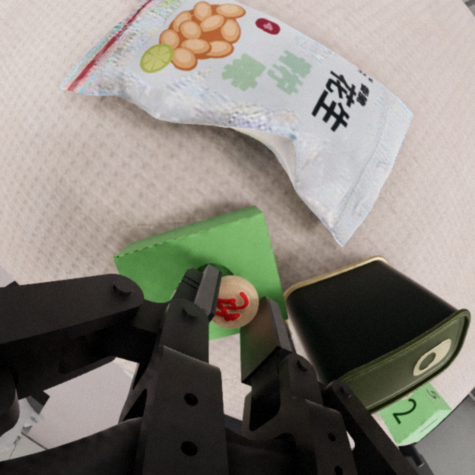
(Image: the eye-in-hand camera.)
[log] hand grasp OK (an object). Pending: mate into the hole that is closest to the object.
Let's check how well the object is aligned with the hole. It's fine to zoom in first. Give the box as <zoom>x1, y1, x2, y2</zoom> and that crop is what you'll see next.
<zoom>160, 200, 300, 340</zoom>
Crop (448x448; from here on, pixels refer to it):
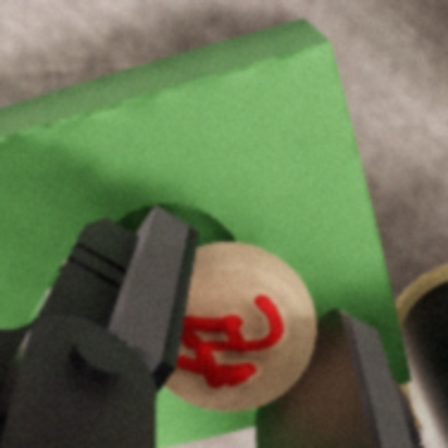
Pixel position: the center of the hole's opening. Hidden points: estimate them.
(169,273)
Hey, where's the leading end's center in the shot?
(228,312)
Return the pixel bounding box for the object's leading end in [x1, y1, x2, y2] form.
[148, 238, 307, 380]
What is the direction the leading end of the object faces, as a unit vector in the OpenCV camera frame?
[-0.03, -0.20, 0.98]
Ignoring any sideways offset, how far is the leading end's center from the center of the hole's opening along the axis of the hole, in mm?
18.0 mm
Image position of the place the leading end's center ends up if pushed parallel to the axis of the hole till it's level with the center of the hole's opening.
(223,261)
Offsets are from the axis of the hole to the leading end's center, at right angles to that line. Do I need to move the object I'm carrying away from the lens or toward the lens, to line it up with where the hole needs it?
I need to move it away from the lens.
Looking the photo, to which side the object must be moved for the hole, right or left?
Left
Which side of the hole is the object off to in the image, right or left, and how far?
Right, 9.2 mm
